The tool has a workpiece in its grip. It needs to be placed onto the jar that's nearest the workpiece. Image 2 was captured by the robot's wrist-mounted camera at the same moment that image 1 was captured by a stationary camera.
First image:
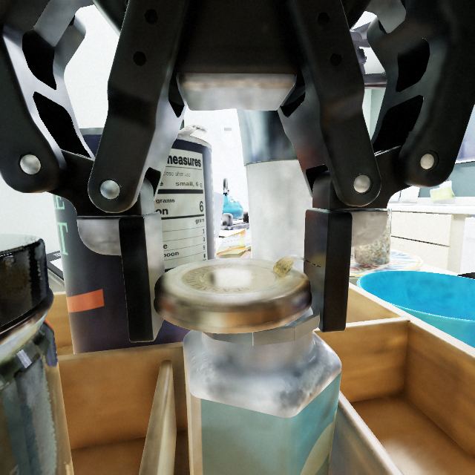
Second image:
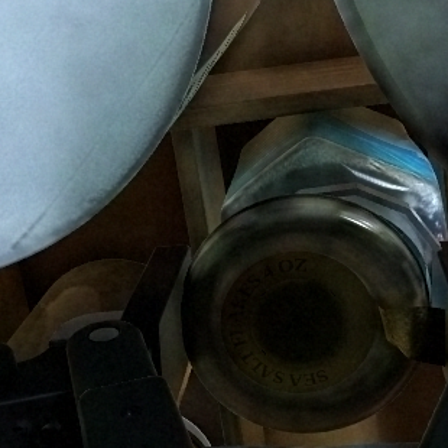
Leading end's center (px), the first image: (233, 295)
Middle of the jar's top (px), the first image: (254, 299)
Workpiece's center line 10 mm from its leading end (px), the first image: (232, 265)
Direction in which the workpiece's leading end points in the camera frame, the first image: [0.02, 0.99, 0.16]
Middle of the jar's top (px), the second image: (342, 291)
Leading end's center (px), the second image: (305, 310)
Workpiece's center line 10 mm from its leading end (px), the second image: (304, 334)
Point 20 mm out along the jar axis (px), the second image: (344, 337)
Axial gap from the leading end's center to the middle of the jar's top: 3.0 mm
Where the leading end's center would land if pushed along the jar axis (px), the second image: (305, 303)
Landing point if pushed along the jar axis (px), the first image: (233, 303)

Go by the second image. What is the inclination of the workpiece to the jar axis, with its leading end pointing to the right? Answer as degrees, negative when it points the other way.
0

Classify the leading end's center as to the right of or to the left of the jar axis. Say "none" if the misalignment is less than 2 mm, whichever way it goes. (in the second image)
Left

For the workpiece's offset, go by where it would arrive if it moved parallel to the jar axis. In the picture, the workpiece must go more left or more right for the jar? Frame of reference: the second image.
More right

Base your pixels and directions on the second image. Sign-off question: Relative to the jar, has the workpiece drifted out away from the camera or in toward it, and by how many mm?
Out away from the camera, 2.8 mm

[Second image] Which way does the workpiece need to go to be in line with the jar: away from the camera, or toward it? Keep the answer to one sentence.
It needs to go toward the camera.
